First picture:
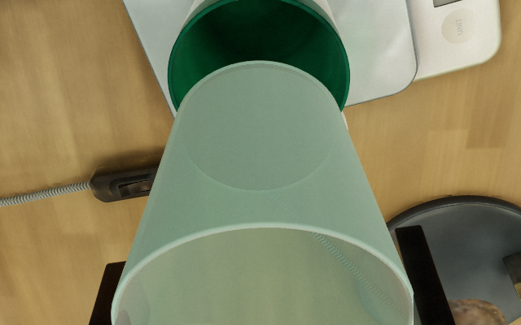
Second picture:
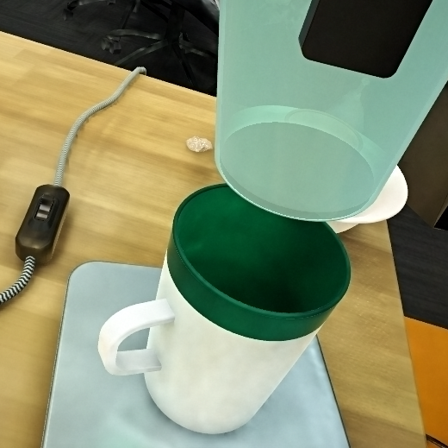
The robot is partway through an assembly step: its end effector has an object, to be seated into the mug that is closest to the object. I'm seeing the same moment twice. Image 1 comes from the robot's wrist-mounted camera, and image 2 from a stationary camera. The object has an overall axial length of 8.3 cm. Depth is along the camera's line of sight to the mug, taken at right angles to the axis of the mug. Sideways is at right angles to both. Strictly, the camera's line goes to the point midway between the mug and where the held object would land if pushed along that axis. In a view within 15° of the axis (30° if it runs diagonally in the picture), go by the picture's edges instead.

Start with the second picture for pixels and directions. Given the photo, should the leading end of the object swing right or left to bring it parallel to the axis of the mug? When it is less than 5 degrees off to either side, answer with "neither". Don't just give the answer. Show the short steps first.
Leading end at [295, 168]
30 mm back along its center line: [317, 92]
If it were straight, that would be at [328, 94]
The difference has a component of 11.1 px left
At about 3.16 px/mm, that's 11.1 / 3.16 = 3.5 mm
Its rear end leans asin(3.5 / 30) = 7° that way, so its leading end points right
=> Left

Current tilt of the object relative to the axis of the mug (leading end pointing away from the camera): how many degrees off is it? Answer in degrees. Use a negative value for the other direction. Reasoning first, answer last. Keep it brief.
Leading end at [295, 168]
30 mm back along its center line: [317, 92]
If it were straight, that would be at [328, 94]
The difference has a component of 1.9 px closer to the camera
At about 1.24 px/mm, that's 1.9 / 1.24 = 1.5 mm
Its rear end leans asin(1.5 / 30) = 3° that way, so its leading end points farther from the camera
=> +3

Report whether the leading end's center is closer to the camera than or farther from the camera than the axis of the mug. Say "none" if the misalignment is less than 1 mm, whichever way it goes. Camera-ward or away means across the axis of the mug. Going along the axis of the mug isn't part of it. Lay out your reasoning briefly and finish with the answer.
The second picture: leading end at [295, 168], mug at [263, 240]
The first picture: leading end at [258, 129], mug at [258, 83]
Let g be the gap along the axis, d the offset away from the second picture's camera, and s the offset to the right in the second picture
s ≈ 0.2 mm
In the second picture it looks 28.3 mm out along the axis: 0.77 g + 0.64 d = 28.3
In the first picture it looks 0.7 mm across the axis (right is positive): -0.99 d + 0.12 s = 0.7
Solving: g = 37.3 mm, d = -0.7 mm
=> none
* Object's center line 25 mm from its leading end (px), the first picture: [259, 176]
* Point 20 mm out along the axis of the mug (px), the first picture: [257, 107]
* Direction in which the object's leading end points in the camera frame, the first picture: [-0.02, -0.65, 0.76]
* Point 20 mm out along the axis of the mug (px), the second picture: [279, 203]
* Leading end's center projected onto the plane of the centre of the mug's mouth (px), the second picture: [263, 241]
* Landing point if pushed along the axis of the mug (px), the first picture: [260, 83]
